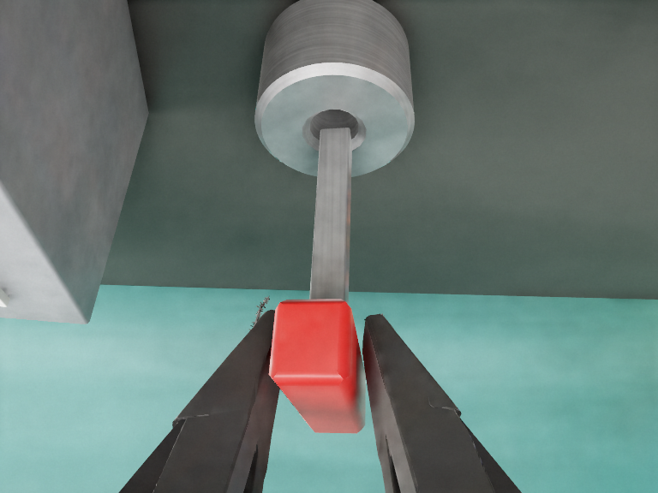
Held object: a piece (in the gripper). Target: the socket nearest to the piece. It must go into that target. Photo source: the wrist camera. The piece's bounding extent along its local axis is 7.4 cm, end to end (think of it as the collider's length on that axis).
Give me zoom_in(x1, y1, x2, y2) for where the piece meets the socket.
zoom_in(280, 80, 430, 230)
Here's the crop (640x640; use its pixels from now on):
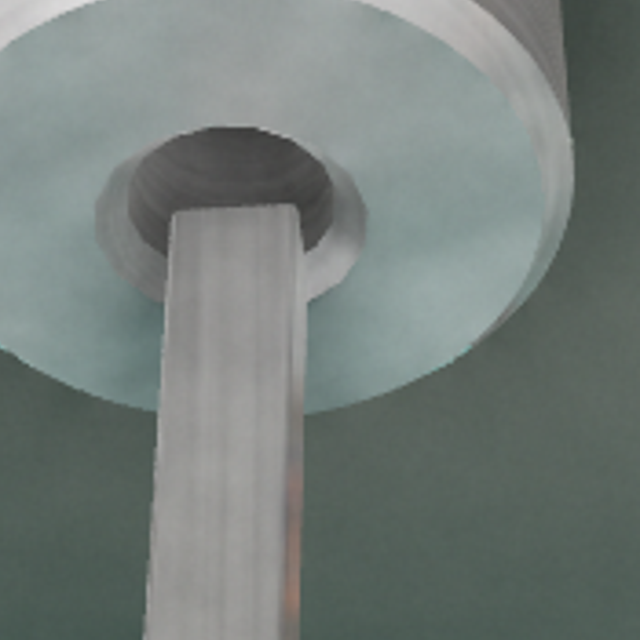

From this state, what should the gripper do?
It's lined up and straight, so push it straight in.

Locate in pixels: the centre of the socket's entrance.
(230, 226)

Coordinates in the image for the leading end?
(240, 243)

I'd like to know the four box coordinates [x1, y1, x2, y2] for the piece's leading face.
[170, 197, 308, 287]

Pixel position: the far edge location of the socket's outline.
(228, 311)

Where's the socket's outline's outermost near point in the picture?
(232, 132)

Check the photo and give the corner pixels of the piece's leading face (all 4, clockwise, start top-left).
(170, 204), (297, 197), (308, 281), (187, 287)

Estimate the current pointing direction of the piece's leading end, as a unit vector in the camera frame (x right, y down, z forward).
[0.04, -0.87, 0.50]

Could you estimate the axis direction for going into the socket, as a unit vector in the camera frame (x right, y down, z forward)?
[0.03, -0.86, 0.51]

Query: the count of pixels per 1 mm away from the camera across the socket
10.8

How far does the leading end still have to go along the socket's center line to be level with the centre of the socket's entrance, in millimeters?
1.2 mm

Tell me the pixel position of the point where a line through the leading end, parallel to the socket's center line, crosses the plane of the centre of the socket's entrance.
(241, 229)

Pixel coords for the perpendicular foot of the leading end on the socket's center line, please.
(230, 240)

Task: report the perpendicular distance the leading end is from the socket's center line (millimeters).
0.8 mm
